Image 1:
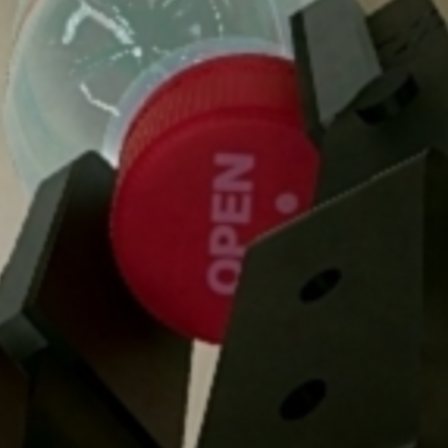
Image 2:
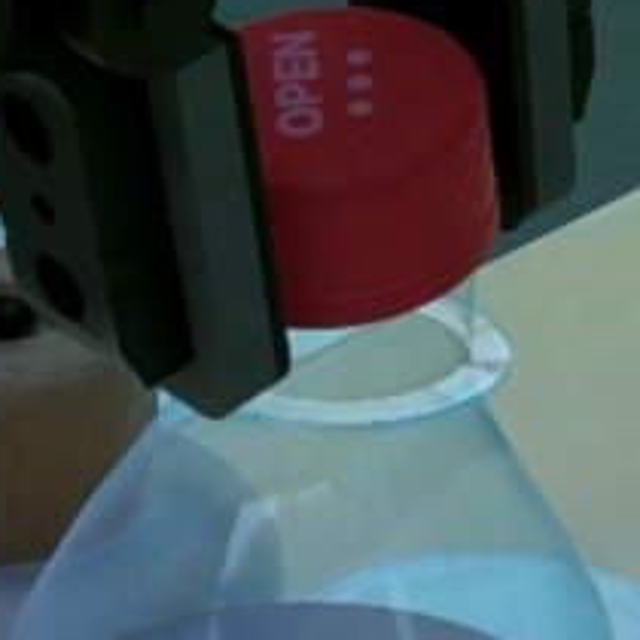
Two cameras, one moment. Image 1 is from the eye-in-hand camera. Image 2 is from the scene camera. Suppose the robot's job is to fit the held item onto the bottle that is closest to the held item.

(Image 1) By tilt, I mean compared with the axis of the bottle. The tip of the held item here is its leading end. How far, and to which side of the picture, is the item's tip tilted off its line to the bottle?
9° to the right
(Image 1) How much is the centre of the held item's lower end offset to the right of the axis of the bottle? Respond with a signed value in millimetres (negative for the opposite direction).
0
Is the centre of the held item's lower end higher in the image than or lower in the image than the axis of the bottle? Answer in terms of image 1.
higher
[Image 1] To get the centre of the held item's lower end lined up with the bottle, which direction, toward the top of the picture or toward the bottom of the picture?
down
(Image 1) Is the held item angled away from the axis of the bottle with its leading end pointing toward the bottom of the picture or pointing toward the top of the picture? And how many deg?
up, 12°
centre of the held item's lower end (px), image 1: [247, 176]
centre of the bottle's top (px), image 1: [234, 171]
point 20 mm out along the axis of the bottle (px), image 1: [262, 211]
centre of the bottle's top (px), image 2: [332, 338]
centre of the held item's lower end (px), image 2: [336, 227]
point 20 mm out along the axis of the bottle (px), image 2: [342, 132]
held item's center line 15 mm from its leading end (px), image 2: [319, 89]
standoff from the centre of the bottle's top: 10 mm
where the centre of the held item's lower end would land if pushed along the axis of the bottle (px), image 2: [331, 330]
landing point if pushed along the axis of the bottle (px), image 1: [234, 157]
